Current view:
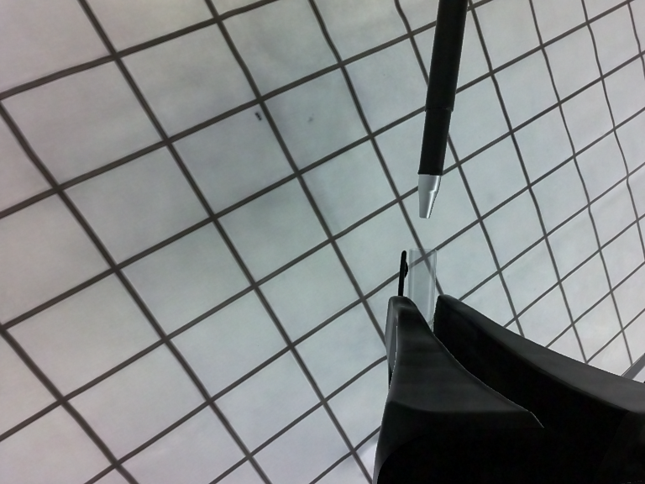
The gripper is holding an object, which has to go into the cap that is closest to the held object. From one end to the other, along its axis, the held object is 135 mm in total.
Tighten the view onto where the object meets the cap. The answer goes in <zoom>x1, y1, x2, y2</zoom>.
<zoom>370, 120, 530, 280</zoom>
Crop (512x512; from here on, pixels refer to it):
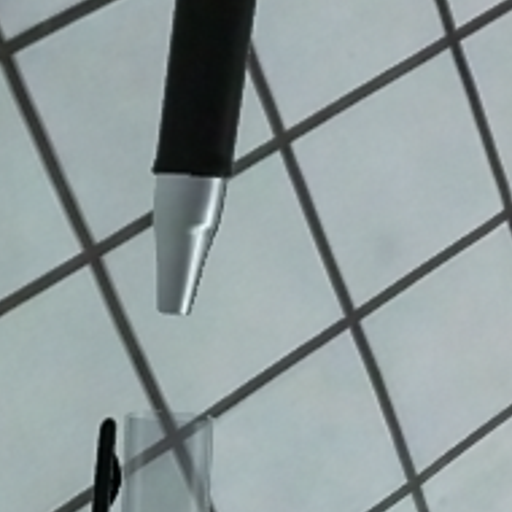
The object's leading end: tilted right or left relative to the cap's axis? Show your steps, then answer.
Leading end at [173, 314]
20 mm back along its center line: [197, 132]
If it were straight, that would be at [181, 134]
The difference has a component of 15.9 px right
At about 9.6 px/mm, that's 15.9 / 9.6 = 1.7 mm
Its back end leans asin(1.7 / 20) = 5° that way, so its leading end points left
Answer: Left
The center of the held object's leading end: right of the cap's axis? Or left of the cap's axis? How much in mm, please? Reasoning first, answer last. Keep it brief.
Leading end at [173, 314], cap at [168, 416]
Gap along the axis ≈ 11.6 mm
Pushed straight in, it lands at [168, 416]
Its miss has a component of 0.1 px left
Scale that way ≈ 9.2 px/mm
Offset = 0.1 / 9.2 = 0.0 mm
Answer: 0.0 mm
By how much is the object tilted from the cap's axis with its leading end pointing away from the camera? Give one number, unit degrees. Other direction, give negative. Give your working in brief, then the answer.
If it were straight, the object would be seen about 89° from end-on
It's seen about 85° from end-on
Its back end leans 89 - 85 = 4° toward the camera, so its leading end points away from the camera
Answer: 4
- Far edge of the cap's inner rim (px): [169, 411]
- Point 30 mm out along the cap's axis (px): [181, 149]
